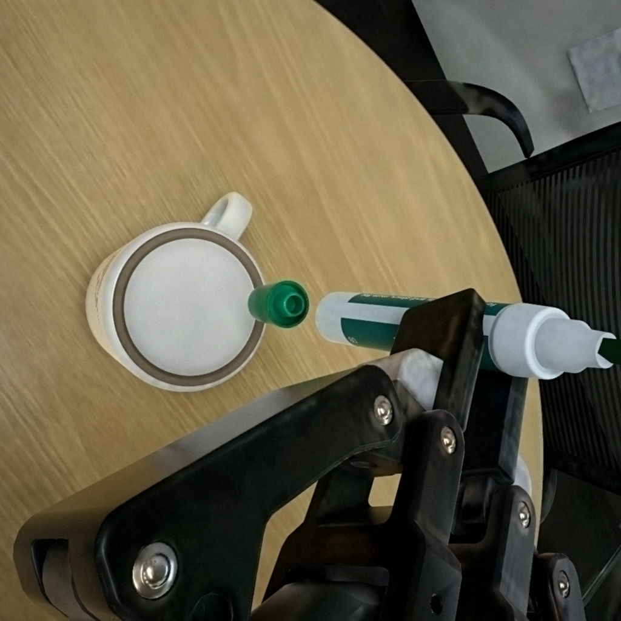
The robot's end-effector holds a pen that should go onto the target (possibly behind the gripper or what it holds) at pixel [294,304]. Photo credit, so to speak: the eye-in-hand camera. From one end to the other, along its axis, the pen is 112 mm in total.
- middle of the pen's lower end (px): (336,316)
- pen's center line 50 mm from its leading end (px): (426,328)
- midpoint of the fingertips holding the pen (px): (468,333)
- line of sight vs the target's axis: 27.6°
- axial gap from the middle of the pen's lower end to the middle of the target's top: 21.2 mm
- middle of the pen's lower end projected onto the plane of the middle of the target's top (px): (308,315)
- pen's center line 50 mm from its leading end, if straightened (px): (428,322)
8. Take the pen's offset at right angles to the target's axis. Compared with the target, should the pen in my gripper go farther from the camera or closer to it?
It should go closer to the camera.
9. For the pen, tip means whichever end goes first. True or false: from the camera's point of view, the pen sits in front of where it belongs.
False
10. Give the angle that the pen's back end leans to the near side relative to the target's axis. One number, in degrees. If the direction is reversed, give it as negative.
0.8
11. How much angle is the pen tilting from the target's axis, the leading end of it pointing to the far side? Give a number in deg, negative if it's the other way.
0.8
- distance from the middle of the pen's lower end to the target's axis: 7.3 mm
